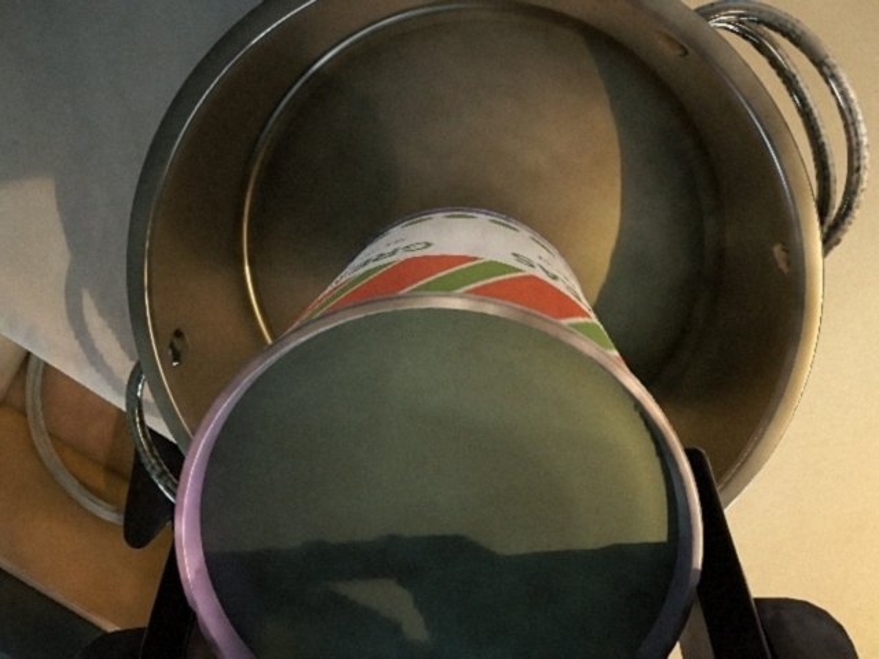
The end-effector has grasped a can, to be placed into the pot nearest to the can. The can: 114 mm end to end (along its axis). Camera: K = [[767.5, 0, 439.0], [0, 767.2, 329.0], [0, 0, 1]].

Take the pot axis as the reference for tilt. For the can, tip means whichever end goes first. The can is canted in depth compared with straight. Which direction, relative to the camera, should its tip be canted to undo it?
Toward the camera
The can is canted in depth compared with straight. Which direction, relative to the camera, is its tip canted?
Away from the camera
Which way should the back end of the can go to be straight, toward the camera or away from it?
Away from the camera, by 3°.
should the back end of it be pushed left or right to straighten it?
left
